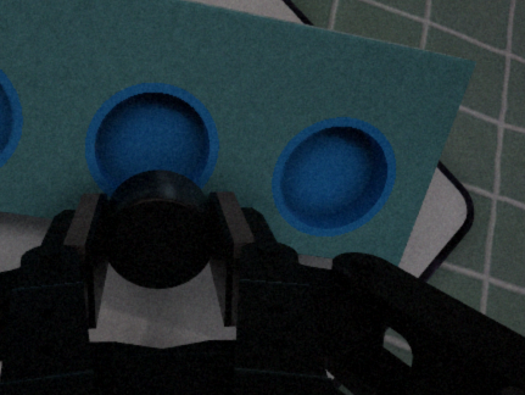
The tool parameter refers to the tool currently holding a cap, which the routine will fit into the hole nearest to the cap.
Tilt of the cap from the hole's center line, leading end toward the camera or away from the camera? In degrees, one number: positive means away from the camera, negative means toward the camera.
-4
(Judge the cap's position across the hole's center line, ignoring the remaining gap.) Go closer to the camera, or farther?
Closer.
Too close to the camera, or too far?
Too far.
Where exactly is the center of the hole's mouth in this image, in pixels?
x=152, y=149
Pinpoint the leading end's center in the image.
x=158, y=216
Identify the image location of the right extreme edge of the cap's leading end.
x=209, y=207
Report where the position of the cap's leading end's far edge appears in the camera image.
x=167, y=258
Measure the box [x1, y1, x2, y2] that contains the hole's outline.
[94, 92, 209, 202]
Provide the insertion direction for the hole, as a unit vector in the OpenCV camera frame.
[-0.09, -0.34, 0.94]
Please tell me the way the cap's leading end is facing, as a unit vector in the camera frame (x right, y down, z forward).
[-0.03, -0.42, 0.91]
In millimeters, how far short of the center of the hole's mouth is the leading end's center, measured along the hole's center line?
4.0 mm
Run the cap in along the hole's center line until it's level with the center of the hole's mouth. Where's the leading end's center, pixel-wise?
x=157, y=210
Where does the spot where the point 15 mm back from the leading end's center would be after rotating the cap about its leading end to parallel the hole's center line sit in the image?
x=162, y=239
